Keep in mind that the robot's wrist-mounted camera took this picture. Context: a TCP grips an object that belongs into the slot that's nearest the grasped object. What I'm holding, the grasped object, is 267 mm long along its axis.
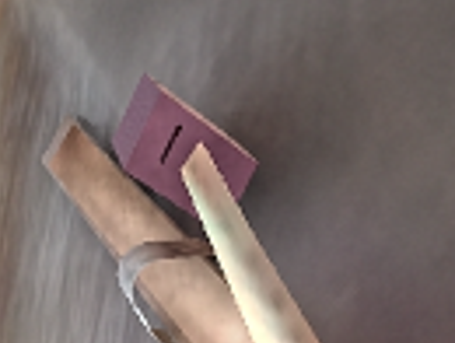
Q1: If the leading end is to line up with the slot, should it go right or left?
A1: left
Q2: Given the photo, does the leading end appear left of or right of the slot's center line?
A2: right
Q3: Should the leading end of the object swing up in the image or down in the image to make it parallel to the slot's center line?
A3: down
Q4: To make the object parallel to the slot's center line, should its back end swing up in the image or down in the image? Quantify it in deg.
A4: up, 19°
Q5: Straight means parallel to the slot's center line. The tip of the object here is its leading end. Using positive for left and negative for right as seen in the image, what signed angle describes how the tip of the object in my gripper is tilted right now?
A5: 5°
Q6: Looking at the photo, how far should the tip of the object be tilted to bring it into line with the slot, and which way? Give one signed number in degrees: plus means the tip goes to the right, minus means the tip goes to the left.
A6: 5°
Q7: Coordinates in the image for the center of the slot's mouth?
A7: (169, 144)
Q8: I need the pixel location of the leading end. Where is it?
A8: (190, 156)
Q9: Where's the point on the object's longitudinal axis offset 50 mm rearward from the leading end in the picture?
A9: (236, 247)
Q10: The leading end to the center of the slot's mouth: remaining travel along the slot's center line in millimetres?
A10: Hard to tell when looking along the axis: about 8 to 37 mm. A look from the side would help.
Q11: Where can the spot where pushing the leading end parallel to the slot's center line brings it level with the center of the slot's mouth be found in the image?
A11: (184, 147)
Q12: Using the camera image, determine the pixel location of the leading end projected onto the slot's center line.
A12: (176, 153)
